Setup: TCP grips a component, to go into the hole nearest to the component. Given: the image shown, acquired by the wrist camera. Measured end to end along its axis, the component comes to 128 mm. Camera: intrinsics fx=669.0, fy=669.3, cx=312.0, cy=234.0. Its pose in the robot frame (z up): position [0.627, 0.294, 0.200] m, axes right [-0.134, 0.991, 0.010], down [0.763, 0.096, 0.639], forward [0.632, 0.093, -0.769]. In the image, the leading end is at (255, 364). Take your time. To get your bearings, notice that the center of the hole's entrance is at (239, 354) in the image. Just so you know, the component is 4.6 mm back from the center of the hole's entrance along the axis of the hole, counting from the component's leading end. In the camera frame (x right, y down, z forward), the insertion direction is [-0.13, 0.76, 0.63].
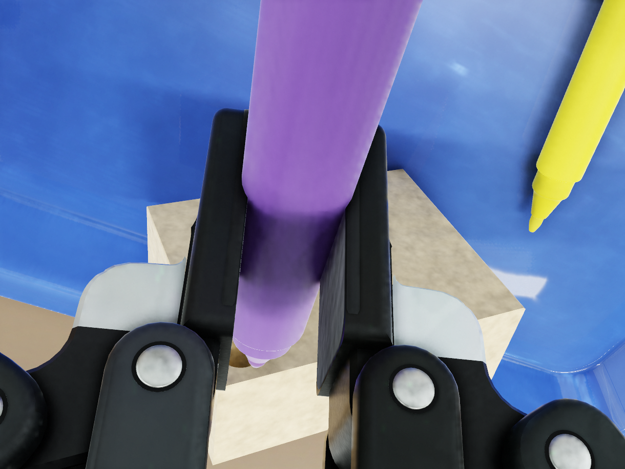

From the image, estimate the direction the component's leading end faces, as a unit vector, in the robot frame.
[0.95, -0.02, -0.32]
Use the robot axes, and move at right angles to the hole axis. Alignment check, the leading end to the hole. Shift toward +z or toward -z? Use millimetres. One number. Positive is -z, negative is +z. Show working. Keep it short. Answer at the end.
Move to the right ≈ -4.1 mm, along [0.00, 1.00, 0.02]
Move away from the viewer ≈ 6.5 mm, along [0.00, 0.02, -1.00]
z: -4.1 × 0.02 + 6.5 × -1.0 = -6.6 mm
So: 6.6
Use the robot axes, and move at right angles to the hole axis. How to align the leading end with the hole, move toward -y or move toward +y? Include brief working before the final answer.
Move to the right ≈ -4.1 mm, along [0.00, 1.00, 0.02]
Move away from the viewer ≈ 6.5 mm, along [0.00, 0.02, -1.00]
y: -4.1 × 1.0 + 6.5 × 0.02 = -4.0 mm
So: -y
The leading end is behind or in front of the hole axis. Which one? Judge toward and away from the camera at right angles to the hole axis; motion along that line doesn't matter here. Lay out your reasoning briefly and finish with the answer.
Leading end at (255, 364), hole at (239, 354)
Gap along the axis ≈ 4.6 mm
Pushed straight in, it lands at (254, 377)
Its miss has a component of 21.4 px toward the viewer
Scale that way ≈ 3.29 px/mm
Offset = 21.4 / 3.29 = 6.5 mm
So: in front
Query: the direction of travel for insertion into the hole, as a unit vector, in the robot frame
[1.00, 0.00, 0.00]
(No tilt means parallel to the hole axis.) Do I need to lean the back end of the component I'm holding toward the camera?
No.
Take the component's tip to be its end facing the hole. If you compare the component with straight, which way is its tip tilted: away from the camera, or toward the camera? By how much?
Away from the camera, 19 degrees
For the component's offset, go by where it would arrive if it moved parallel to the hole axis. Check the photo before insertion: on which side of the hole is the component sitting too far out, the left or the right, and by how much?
The right, 4.1 mm
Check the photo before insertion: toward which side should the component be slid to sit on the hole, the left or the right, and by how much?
The left, 4.1 mm
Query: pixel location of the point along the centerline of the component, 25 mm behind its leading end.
(265, 321)
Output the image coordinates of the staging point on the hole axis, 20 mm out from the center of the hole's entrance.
(245, 296)
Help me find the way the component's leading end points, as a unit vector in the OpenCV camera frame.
[-0.15, 0.52, 0.84]
